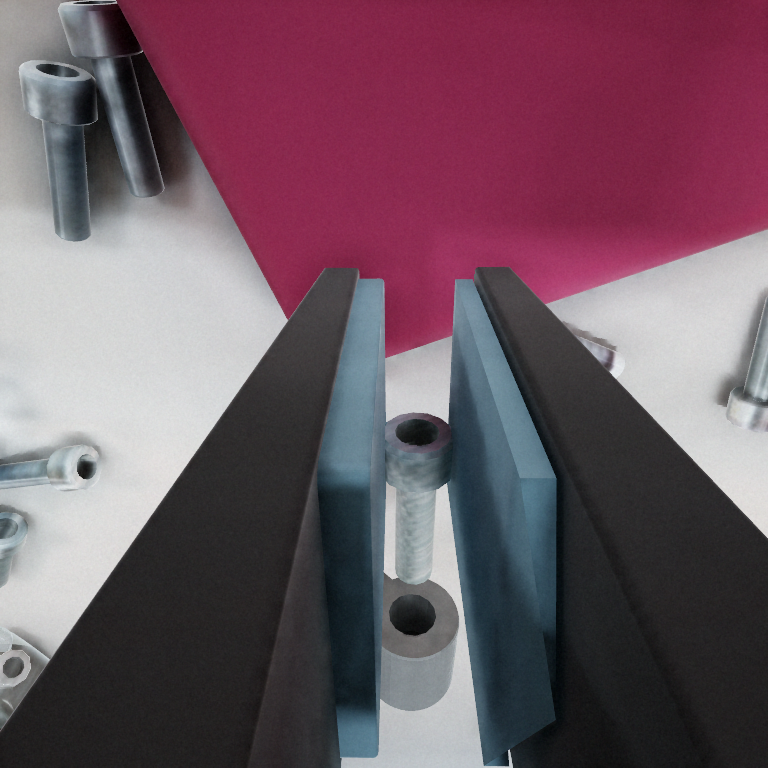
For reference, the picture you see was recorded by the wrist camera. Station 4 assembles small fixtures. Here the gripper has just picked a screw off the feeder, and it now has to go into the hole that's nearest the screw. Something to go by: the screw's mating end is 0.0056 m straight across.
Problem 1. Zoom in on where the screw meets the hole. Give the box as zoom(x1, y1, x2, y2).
zoom(200, 358, 610, 768)
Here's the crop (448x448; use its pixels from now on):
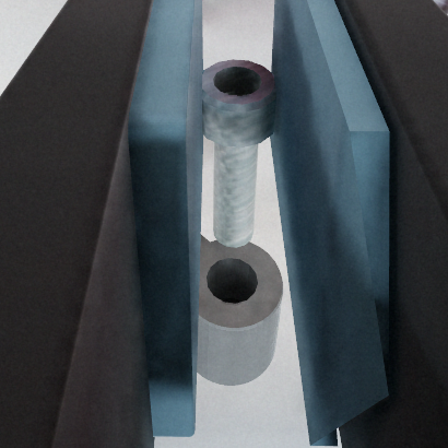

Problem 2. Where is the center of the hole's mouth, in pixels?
(232,279)

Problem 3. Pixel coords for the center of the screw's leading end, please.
(233,232)

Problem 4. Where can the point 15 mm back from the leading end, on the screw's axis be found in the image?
(235,152)

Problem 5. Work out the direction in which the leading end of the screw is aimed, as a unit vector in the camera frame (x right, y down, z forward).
[0.01, 0.85, 0.53]

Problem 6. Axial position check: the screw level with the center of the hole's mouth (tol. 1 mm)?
no

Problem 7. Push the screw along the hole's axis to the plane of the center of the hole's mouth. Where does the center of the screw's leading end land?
(228,308)

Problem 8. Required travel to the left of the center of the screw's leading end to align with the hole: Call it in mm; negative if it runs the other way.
-0.2

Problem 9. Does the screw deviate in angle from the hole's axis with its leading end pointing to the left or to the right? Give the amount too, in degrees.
1° right

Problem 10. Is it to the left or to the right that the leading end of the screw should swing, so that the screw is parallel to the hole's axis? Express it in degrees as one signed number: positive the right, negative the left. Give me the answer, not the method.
-1

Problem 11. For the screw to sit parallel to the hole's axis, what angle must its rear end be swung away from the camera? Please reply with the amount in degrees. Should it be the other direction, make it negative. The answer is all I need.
0

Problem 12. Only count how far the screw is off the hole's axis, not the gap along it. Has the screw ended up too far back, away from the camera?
No

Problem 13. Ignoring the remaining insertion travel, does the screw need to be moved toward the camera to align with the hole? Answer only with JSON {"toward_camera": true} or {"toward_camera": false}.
{"toward_camera": false}
